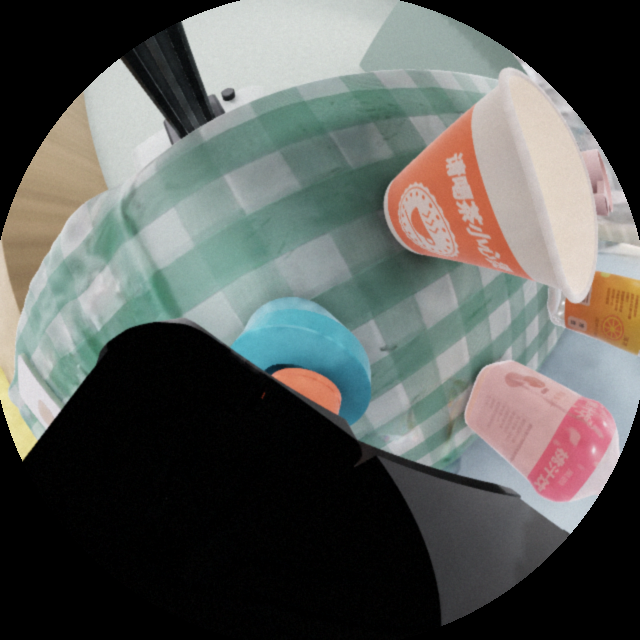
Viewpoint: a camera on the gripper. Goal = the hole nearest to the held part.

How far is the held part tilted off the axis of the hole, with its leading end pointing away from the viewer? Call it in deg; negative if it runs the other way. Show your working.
Leading end at [303, 395]
10 mm back along its center line: [297, 413]
If it were straight, that would be at [298, 412]
The difference has a component of 1.4 px away from the viewer
At about 1.47 px/mm, that's 1.4 / 1.47 = 1.0 mm
Its rear end leans asin(1.0 / 10) = 6° that way, so its leading end points toward the viewer
Final answer: -6
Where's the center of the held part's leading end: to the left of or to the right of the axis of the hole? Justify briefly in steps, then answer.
Leading end at [303, 395], hole at [293, 392]
Gap along the axis ≈ 3.5 mm
Pushed straight in, it lands at [305, 389]
Its miss has a component of 10.3 px to the right
Scale that way ≈ 2.21 px/mm
Offset = 10.3 / 2.21 = 4.7 mm
Final answer: right
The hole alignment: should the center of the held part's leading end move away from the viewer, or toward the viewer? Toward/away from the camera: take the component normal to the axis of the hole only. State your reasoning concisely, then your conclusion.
Leading end at [303, 395], hole at [293, 392]
Gap along the axis ≈ 3.5 mm
Pushed straight in, it lands at [305, 389]
Its miss has a component of 6.5 px toward the viewer
Scale that way ≈ 1.48 px/mm
Offset = 6.5 / 1.48 = 4.4 mm
Final answer: away
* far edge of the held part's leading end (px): [296, 413]
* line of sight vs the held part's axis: 53°
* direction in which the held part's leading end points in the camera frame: [0.18, -0.53, 0.83]
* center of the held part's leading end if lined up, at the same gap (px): [291, 397]
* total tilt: 6°
